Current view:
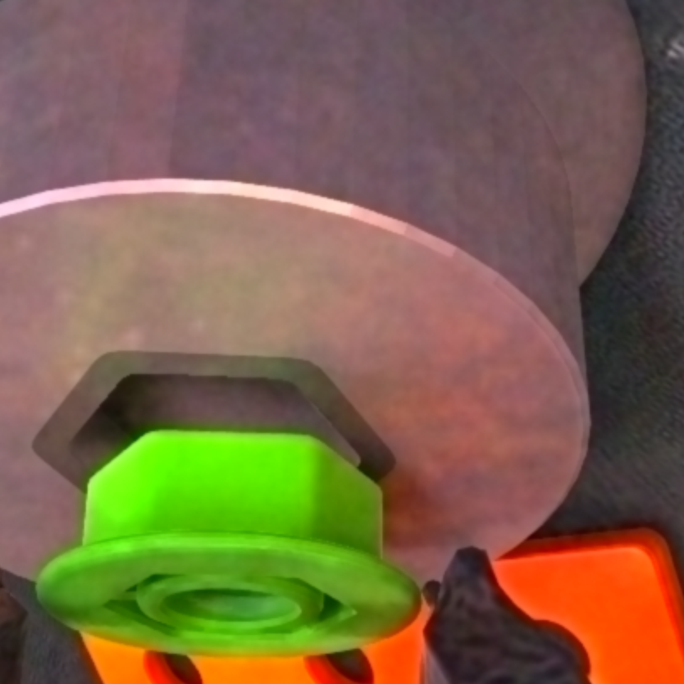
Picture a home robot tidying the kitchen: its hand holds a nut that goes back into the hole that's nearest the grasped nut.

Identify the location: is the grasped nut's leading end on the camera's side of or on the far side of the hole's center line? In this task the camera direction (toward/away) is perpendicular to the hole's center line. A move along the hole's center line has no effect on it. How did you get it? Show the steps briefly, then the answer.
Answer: Leading end at (235, 483), hole at (214, 455)
Gap along the axis ≈ 4.4 mm
Pushed straight in, it lands at (238, 444)
Its miss has a component of 13.0 px towards the camera
Scale that way ≈ 5.83 px/mm
Offset = 13.0 / 5.83 = 2.2 mm
So: Camera's side
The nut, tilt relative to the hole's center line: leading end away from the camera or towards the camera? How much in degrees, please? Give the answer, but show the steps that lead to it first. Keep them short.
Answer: If it were straight, the nut would be seen about 58° from end-on
It's seen about 68° from end-on
Its back end leans 68 - 58 = 10° away from the camera, so its leading end points towards the camera
So: Towards, 10 degrees
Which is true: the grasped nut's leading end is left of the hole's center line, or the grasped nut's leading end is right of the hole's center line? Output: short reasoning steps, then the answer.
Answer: Leading end at (235, 483), hole at (214, 455)
Gap along the axis ≈ 4.4 mm
Pushed straight in, it lands at (238, 444)
Its miss has a component of 23.0 px right
Scale that way ≈ 10.48 px/mm
Offset = 23.0 / 10.48 = 2.2 mm
So: Right
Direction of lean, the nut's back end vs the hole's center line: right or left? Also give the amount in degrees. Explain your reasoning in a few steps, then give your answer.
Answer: Leading end at (235, 483)
10 mm back along its center line: (231, 585)
If it were straight, that would be at (228, 577)
The difference has a component of 3.0 px right
At about 11.09 px/mm, that's 3.0 / 11.09 = 0.3 mm
Its back end leans asin(0.3 / 10) = 2° that way, so its leading end points left
So: Right, 2 degrees
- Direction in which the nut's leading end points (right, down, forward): [0.02, -0.95, 0.32]
